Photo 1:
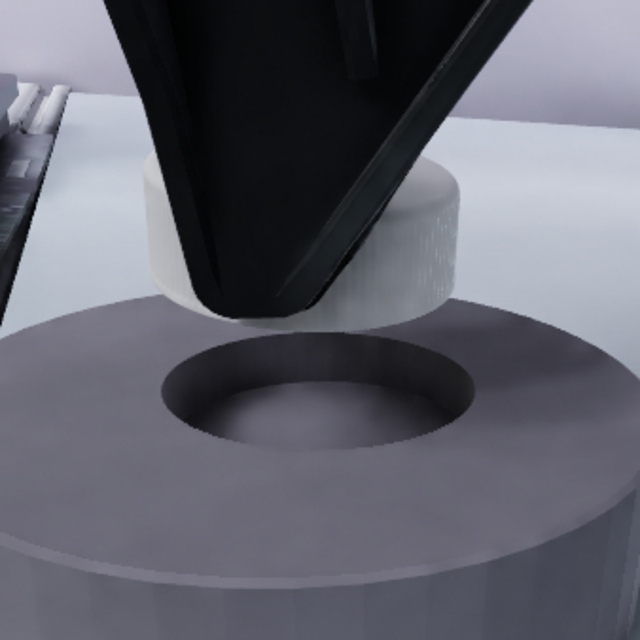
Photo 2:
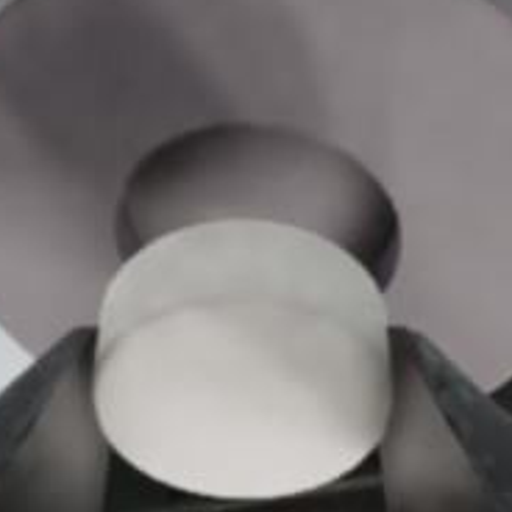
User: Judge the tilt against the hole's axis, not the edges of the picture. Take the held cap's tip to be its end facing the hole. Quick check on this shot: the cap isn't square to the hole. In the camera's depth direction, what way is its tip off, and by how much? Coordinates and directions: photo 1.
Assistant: Away from the camera, 6°

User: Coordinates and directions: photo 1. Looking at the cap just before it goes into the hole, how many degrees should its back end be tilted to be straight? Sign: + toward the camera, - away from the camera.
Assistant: -6°

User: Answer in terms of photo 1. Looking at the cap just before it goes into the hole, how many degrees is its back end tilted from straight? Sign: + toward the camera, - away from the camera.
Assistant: +6°

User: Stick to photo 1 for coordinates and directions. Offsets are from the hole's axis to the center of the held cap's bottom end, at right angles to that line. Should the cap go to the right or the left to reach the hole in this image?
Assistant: The right

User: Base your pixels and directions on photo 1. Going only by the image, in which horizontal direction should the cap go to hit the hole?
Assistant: Rightward
